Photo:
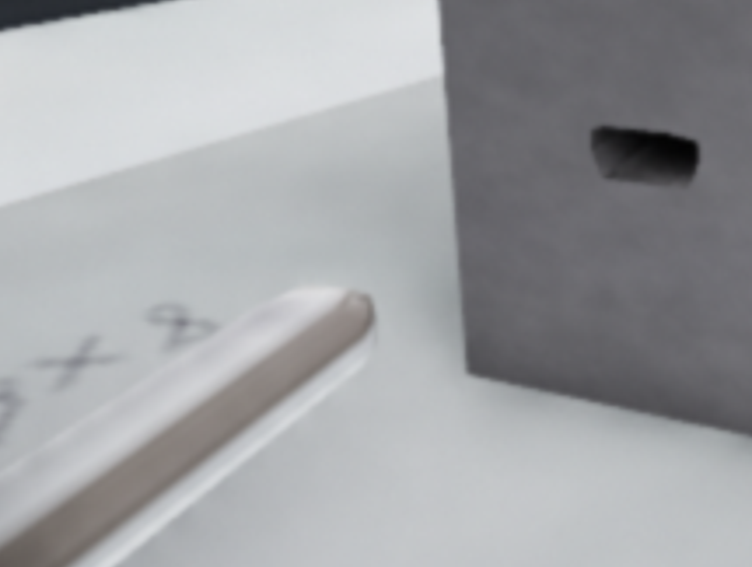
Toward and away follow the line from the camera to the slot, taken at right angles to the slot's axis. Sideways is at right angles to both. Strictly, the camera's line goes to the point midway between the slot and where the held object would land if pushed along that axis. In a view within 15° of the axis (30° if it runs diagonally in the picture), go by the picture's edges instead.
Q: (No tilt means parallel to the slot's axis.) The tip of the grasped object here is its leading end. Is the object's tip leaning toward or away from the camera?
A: It's leaning toward the camera.
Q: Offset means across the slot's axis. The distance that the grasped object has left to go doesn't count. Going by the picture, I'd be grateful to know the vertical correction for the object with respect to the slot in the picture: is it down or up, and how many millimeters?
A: Down, 3.4 mm
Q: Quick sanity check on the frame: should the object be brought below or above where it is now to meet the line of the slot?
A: Below
